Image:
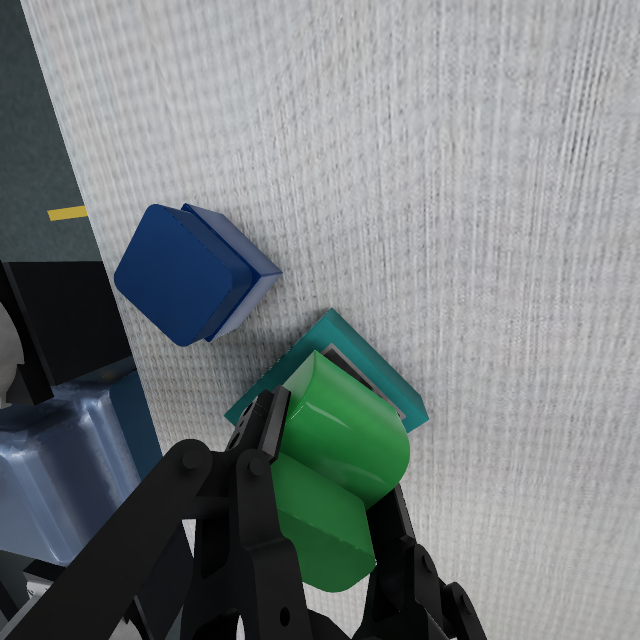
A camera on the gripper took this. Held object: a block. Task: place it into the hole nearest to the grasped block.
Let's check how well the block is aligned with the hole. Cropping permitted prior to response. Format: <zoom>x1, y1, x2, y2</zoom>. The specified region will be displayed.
<zoom>230, 270, 590, 630</zoom>
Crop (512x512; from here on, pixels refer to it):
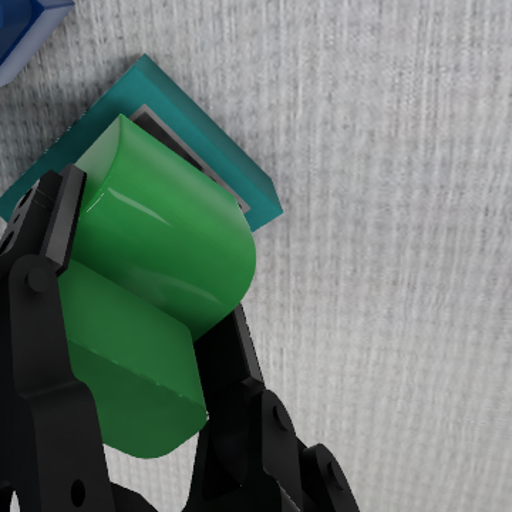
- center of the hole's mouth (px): [145, 196]
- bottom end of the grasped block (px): [130, 208]
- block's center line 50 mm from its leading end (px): [139, 335]
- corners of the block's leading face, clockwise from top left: [120, 112], [235, 197], [139, 286], [25, 219]
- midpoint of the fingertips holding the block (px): [137, 234]
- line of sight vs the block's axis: 41°
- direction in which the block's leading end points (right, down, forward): [-0.04, -0.31, 0.95]
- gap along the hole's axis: 22.0 mm
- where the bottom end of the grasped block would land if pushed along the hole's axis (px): [139, 178]
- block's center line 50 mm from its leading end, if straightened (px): [94, 325]
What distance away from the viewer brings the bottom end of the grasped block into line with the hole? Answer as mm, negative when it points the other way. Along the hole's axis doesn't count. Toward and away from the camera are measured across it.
8.8
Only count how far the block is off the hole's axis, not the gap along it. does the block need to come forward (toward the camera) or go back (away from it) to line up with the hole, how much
back, 8.8 mm
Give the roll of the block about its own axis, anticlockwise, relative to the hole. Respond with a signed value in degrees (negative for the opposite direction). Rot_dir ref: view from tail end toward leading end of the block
4
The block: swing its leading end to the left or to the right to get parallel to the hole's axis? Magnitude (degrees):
right, 15°
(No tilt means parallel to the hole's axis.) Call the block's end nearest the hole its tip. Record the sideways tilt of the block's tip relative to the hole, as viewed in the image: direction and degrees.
Left, 15°
